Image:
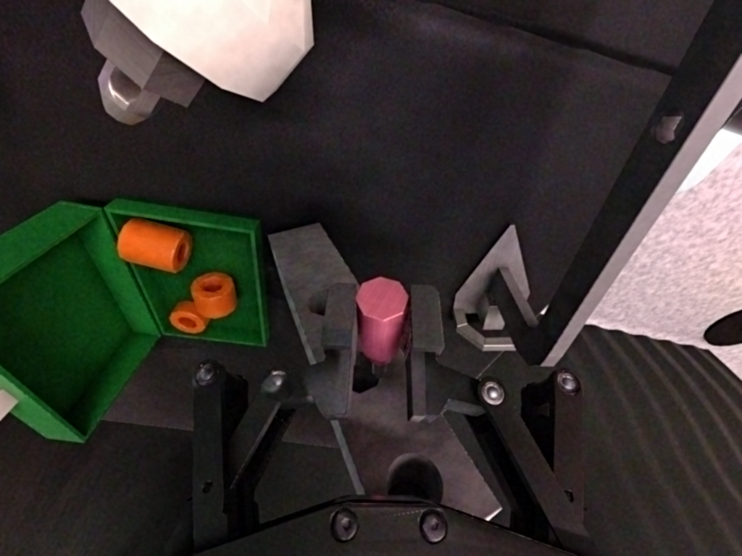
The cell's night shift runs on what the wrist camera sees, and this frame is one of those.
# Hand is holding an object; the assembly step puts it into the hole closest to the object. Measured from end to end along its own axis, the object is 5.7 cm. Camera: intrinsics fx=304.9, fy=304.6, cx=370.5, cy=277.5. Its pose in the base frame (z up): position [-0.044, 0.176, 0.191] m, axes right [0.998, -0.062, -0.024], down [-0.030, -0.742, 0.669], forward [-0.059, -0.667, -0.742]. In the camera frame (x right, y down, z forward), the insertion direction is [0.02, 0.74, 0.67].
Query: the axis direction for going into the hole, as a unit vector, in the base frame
[-0.05, -1.00, 0.00]
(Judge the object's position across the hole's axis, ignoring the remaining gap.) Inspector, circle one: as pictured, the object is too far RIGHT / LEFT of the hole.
Right
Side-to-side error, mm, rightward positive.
8.3 mm
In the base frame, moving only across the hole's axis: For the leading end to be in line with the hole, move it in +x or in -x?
-x
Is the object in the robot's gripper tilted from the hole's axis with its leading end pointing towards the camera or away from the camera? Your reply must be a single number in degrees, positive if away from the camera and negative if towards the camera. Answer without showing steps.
9
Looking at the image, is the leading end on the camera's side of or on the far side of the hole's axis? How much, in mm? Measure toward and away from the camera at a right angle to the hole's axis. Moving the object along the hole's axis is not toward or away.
Camera's side, 3.1 mm
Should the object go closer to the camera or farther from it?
Farther
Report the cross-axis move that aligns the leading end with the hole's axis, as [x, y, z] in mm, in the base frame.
[-8.5, 0.4, -2.6]
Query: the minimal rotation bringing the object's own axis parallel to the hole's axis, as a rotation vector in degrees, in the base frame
[-9, 0, 1]
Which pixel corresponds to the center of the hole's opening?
(359, 371)
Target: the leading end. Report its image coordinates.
(379, 376)
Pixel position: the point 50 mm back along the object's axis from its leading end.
(381, 311)
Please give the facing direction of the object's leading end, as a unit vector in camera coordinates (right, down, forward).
[0.01, 0.63, 0.78]
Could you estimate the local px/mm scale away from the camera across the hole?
2.1
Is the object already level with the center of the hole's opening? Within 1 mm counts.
Yes
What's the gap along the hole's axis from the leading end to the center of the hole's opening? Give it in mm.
0.7 mm
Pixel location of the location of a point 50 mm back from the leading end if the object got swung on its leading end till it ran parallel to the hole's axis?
(379, 291)
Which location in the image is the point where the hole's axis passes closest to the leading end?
(359, 370)
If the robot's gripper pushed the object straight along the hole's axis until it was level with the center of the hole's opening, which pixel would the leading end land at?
(379, 376)
